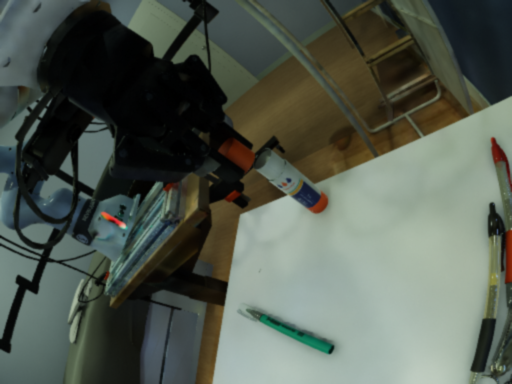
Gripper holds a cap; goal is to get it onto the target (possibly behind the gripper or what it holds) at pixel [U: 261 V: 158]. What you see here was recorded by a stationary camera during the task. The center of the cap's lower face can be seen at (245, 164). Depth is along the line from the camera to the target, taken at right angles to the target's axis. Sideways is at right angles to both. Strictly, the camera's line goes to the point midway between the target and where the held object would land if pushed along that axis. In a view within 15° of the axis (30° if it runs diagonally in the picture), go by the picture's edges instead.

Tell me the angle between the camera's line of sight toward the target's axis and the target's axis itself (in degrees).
61.4°
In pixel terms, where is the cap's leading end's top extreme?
(253, 152)
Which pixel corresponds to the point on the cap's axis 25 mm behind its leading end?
(223, 149)
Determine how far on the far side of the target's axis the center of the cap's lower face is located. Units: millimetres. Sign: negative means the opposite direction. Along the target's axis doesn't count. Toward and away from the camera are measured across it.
0.5
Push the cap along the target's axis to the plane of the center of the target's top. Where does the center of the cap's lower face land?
(253, 170)
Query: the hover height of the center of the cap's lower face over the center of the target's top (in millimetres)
10.3 mm
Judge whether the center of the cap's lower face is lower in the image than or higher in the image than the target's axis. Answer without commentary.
lower
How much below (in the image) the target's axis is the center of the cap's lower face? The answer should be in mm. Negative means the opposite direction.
13.6
